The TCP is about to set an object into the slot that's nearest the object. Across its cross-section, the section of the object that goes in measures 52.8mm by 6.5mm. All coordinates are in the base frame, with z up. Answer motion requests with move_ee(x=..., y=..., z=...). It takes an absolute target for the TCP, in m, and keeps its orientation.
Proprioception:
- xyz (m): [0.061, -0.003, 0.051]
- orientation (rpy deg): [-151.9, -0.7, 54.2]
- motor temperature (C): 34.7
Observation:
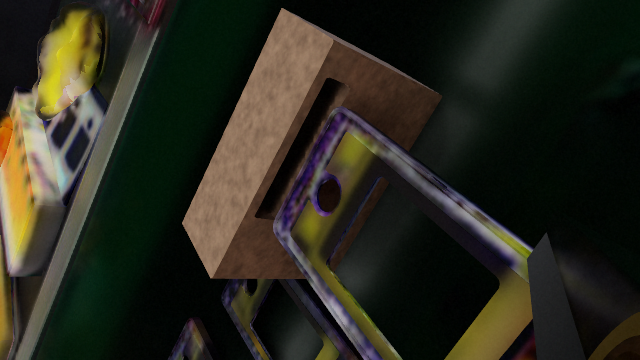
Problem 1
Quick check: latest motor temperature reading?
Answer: 34.7 C
